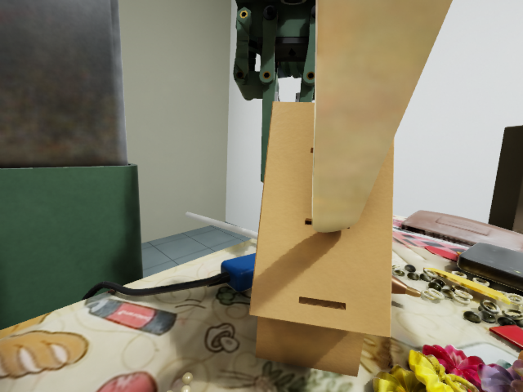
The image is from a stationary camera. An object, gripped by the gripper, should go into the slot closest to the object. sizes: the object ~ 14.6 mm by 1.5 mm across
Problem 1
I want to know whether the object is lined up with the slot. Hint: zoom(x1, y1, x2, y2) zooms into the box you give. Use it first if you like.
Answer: zoom(240, 100, 470, 330)
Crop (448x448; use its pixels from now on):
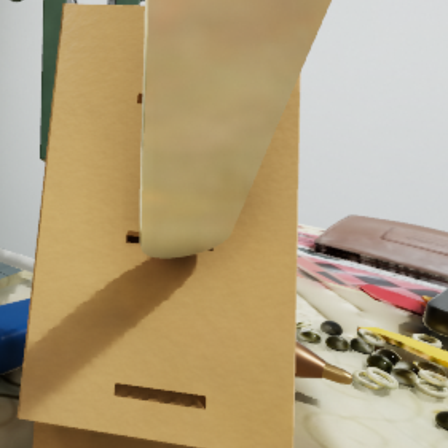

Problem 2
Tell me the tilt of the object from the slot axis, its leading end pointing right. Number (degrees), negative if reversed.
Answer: +3

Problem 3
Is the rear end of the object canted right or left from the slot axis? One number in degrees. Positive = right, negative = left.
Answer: -3

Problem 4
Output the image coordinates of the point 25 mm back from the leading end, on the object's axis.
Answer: [195, 183]

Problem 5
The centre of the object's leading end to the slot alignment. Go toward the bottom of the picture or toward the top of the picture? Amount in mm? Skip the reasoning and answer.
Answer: Up, 2.2 mm

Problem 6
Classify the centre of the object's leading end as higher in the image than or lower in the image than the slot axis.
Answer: Lower

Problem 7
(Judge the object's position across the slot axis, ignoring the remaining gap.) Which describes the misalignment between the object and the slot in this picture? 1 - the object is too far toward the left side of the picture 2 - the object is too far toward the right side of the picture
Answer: 2

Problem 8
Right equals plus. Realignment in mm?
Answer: -1.9 mm

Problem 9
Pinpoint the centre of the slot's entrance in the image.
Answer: [169, 240]

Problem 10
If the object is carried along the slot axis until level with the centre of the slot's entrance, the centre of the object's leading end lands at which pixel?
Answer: [180, 252]

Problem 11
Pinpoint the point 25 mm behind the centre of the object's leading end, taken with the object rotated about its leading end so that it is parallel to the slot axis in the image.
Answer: [212, 244]

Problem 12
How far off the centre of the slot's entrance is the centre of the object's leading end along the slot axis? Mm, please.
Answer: Unclear when looking along the axis: roughly 0 to 9 mm. A look from the side would settle it.

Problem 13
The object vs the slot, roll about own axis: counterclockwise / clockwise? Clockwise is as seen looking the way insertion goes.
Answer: Counterclockwise

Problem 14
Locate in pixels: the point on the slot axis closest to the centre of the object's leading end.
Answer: [169, 240]

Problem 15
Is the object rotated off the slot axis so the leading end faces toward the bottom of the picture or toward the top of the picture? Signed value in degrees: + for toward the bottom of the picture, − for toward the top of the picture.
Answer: +19

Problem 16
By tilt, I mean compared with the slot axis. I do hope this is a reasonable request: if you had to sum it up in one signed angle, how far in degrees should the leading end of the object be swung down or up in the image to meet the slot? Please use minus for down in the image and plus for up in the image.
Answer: +19°

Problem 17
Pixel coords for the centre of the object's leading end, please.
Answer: [180, 252]

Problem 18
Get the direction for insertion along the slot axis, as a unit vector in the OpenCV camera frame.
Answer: [0.13, 0.18, 0.97]

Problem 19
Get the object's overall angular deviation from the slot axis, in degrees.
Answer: 19°
